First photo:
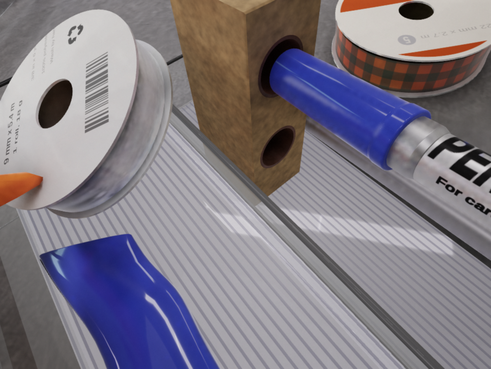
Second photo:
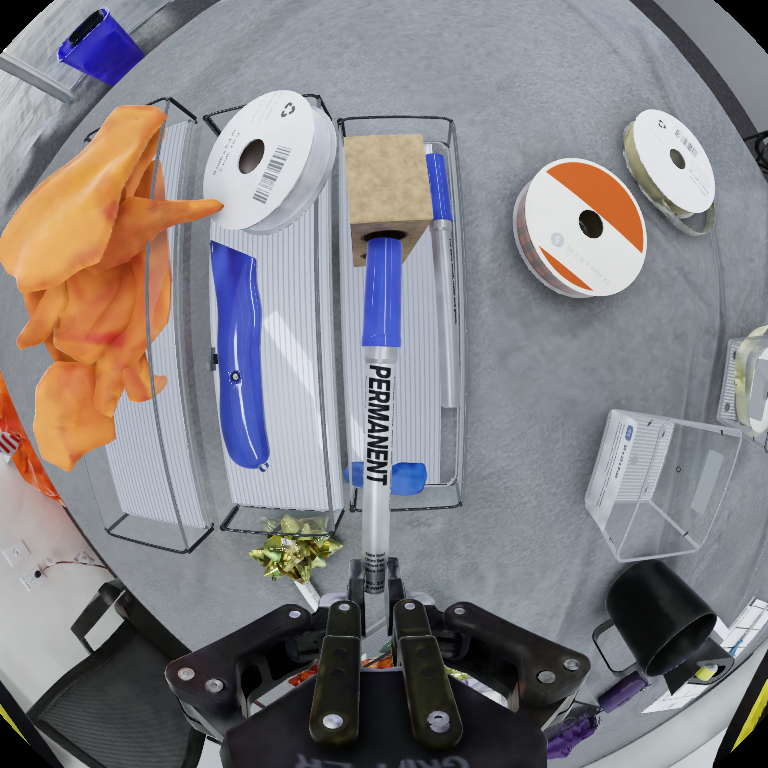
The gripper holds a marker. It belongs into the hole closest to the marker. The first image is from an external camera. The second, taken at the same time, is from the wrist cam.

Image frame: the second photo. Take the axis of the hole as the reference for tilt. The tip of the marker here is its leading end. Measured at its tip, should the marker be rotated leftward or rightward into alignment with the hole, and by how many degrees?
Leftward, 7°

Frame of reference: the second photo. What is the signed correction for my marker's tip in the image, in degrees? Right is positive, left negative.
-7°

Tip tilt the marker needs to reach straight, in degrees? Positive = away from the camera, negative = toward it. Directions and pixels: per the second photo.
-6°
